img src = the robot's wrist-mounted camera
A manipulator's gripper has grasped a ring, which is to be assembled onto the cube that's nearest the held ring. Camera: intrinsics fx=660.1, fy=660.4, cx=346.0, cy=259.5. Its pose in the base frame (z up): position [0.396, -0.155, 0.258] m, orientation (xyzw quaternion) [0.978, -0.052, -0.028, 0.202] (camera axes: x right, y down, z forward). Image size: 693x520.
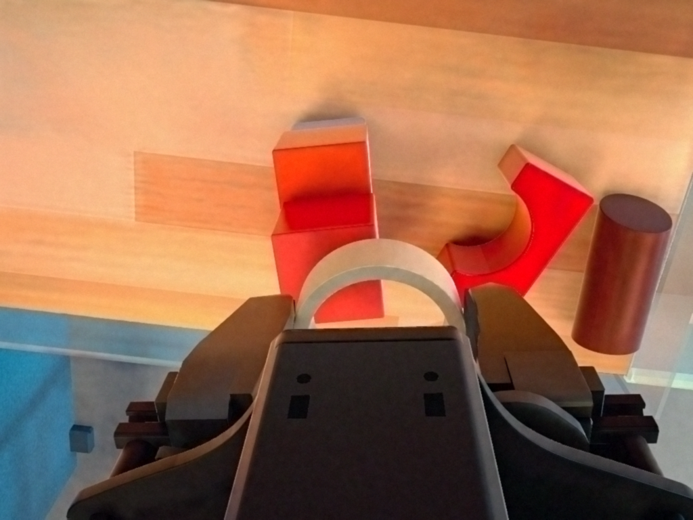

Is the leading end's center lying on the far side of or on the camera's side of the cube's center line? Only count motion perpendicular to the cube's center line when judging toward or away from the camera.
camera's side

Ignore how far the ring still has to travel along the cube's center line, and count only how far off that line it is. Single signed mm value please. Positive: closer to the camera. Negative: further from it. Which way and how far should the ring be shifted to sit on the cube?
-1.3

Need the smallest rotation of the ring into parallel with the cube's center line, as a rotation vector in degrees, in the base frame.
[-2, 1, 0]

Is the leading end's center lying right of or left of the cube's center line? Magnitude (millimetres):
right, 13.9 mm

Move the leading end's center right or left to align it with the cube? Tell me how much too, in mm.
left, 13.9 mm

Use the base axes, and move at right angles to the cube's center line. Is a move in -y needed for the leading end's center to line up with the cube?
no

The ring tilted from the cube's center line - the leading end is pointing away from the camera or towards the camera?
towards

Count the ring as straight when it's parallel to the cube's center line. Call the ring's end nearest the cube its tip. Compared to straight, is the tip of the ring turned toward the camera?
Yes

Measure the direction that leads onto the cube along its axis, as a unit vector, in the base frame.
[0.00, 0.00, -1.00]
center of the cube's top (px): [328, 278]
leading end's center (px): [378, 311]
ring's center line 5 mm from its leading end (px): [378, 322]
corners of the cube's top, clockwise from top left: [269, 234], [375, 224], [385, 319], [285, 327]
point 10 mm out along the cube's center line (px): [326, 294]
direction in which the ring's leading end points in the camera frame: [0.04, -0.43, 0.90]
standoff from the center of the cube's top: 20.8 mm
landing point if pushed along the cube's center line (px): [378, 277]
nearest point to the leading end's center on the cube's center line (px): [323, 312]
